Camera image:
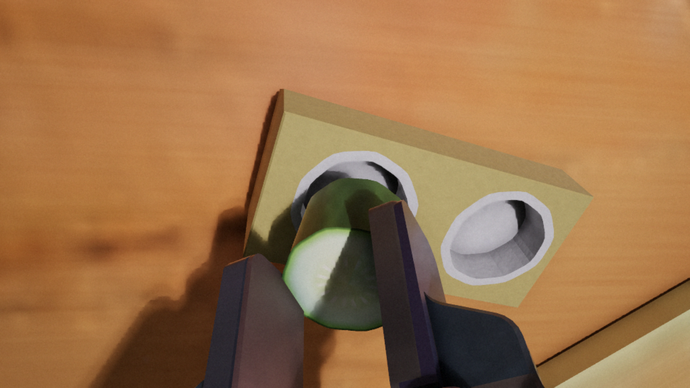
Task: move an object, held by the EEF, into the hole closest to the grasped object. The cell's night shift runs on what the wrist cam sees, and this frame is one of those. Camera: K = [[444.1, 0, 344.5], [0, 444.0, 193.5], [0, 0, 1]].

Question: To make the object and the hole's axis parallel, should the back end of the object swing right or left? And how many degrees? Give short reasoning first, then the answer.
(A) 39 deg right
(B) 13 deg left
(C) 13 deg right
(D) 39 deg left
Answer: Leading end at [356, 228]
20 mm back along its center line: [348, 275]
If it were straight, that would be at [368, 277]
The difference has a component of 19.1 px left
At about 4.28 px/mm, that's 19.1 / 4.28 = 4.5 mm
Its back end leans asin(4.5 / 20) = 13° that way, so its leading end points right
=> C
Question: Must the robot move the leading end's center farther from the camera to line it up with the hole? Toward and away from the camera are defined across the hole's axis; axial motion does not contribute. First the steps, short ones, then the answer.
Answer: Leading end at [356, 228], hole at [354, 209]
Gap along the axis ≈ 13.6 mm
Pushed straight in, it lands at [350, 202]
Its miss has a component of 8.0 px closer to the camera
Scale that way ≈ 2.79 px/mm
Offset = 8.0 / 2.79 = 2.9 mm
=> yes
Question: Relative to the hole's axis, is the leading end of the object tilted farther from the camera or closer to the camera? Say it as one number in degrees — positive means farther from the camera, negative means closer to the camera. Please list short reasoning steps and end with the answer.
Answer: Leading end at [356, 228]
20 mm back along its center line: [348, 275]
If it were straight, that would be at [368, 277]
The difference has a component of 4.7 px closer to the camera
At about 3.24 px/mm, that's 4.7 / 3.24 = 1.5 mm
Its back end leans asin(1.5 / 20) = 4° that way, so its leading end points farther from the camera
=> 4
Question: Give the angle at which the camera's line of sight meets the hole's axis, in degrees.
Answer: 34 deg
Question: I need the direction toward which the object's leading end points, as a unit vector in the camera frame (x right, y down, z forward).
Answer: [0.12, -0.49, 0.87]
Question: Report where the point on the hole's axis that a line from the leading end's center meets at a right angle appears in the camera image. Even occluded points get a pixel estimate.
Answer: [361, 235]
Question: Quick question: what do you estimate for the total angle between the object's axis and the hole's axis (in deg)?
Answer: 14 deg
